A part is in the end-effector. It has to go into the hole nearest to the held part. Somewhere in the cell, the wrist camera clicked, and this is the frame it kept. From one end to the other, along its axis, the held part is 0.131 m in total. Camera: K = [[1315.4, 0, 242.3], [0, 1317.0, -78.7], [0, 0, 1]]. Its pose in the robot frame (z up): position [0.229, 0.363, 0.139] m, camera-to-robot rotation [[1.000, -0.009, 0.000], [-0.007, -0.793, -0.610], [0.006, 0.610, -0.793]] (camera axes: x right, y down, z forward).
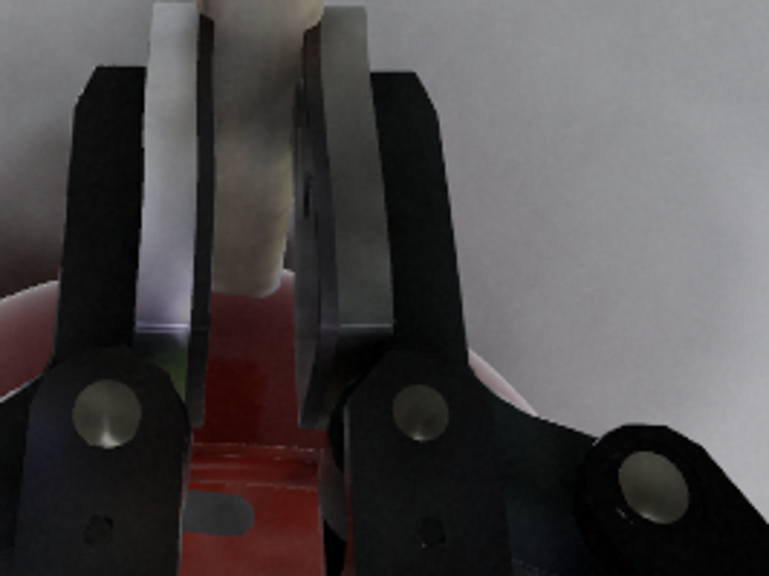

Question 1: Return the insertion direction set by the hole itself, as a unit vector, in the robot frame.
[-0.07, -1.00, 0.00]
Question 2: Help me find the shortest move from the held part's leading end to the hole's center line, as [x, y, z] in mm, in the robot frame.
[-1.0, 0.1, 9.2]
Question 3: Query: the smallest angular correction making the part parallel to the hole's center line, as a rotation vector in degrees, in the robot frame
[-13, 1, -1]
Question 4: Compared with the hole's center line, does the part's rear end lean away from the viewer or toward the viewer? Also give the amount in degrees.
13 degrees toward
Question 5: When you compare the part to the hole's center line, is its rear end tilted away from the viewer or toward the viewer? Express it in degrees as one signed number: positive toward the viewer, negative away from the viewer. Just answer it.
13
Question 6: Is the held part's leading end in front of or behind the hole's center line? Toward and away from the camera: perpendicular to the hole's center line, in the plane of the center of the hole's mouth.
Behind
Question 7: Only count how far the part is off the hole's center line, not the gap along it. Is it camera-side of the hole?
No.
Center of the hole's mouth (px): [205, 512]
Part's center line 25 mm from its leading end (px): [238, 191]
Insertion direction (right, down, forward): [-0.07, 0.79, 0.61]
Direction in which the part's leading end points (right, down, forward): [-0.05, 0.64, 0.77]
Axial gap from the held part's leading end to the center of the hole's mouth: 44.9 mm
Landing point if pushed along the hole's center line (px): [212, 456]
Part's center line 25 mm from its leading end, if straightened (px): [241, 154]
